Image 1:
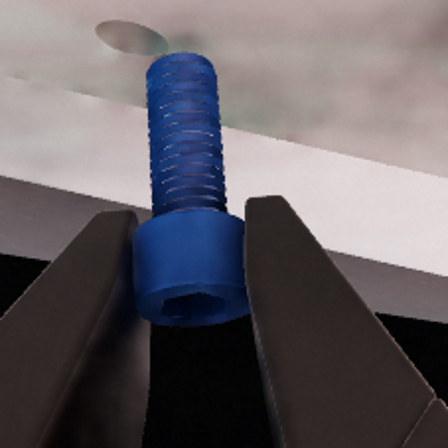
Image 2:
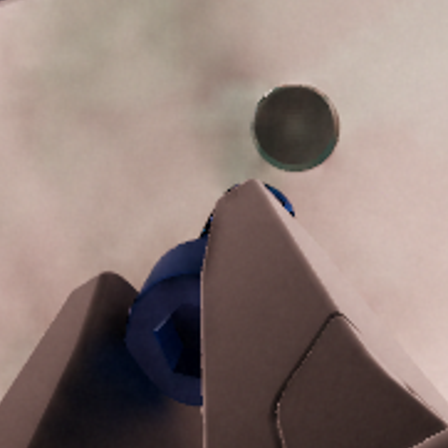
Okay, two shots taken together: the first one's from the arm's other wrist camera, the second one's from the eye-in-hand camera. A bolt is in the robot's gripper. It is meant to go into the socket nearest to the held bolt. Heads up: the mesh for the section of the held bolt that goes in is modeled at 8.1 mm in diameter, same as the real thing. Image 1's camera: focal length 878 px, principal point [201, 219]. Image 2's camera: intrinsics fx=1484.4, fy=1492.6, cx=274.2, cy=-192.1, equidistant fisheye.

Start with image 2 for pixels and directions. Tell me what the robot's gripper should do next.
Swing the bolt's back end 8.4° right and 16.7° up in the image, pivoting on its leading end. Shift the bolt 4.1 mm right and 8.9 mm up in the image. Then slide it straight in.
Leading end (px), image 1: [181, 73]
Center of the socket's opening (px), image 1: [131, 40]
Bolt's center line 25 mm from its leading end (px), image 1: [194, 276]
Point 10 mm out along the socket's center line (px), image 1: [113, 114]
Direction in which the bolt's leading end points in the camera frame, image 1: [-0.06, -0.90, 0.43]
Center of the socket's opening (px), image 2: [295, 127]
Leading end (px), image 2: [255, 218]
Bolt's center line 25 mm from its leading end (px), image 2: [207, 325]
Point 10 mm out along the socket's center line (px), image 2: [297, 129]
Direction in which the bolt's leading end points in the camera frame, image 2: [0.15, -0.10, 0.98]
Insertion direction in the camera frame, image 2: [0.00, 0.19, 0.98]
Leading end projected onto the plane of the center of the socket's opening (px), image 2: [255, 213]
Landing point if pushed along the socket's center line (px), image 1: [191, 28]
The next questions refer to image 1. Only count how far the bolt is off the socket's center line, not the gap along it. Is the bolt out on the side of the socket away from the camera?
No
